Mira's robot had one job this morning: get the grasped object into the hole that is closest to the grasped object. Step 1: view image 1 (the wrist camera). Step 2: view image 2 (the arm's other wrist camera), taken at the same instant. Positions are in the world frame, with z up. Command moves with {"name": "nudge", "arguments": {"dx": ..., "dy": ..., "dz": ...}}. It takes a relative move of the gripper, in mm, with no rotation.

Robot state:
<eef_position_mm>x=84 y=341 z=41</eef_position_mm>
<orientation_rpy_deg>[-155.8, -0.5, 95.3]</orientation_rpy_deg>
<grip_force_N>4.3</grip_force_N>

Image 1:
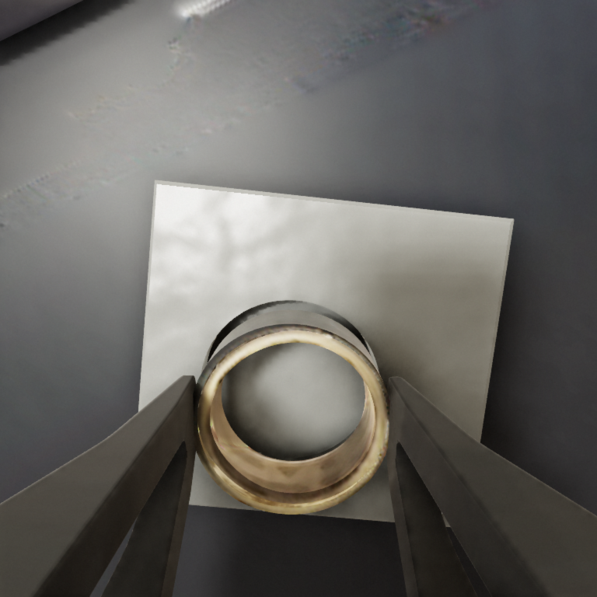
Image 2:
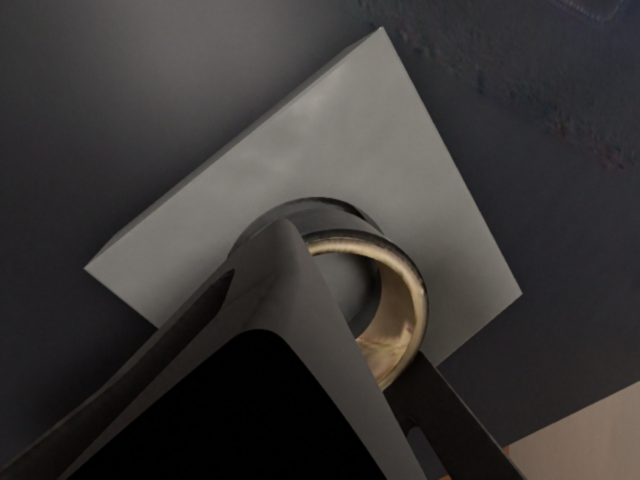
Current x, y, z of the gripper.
x=84 y=341 z=41

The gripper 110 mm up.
{"name": "nudge", "arguments": {"dx": 0, "dy": 0, "dz": 110}}
